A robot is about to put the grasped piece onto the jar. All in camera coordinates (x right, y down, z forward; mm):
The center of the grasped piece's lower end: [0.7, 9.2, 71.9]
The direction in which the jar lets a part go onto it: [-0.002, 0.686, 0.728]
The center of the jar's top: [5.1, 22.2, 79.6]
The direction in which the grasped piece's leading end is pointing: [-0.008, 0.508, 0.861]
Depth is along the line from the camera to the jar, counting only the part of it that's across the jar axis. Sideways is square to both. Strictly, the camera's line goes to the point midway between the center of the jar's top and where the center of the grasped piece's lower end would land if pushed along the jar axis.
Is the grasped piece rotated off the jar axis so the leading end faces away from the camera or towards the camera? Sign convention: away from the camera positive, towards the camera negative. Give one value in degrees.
13

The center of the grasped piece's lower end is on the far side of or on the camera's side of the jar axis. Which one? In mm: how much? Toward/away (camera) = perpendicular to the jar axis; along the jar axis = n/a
far side, 3.9 mm

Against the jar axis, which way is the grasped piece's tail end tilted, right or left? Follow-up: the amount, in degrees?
right, 1 degree

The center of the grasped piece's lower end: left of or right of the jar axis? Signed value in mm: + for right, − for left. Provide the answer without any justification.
-4.7
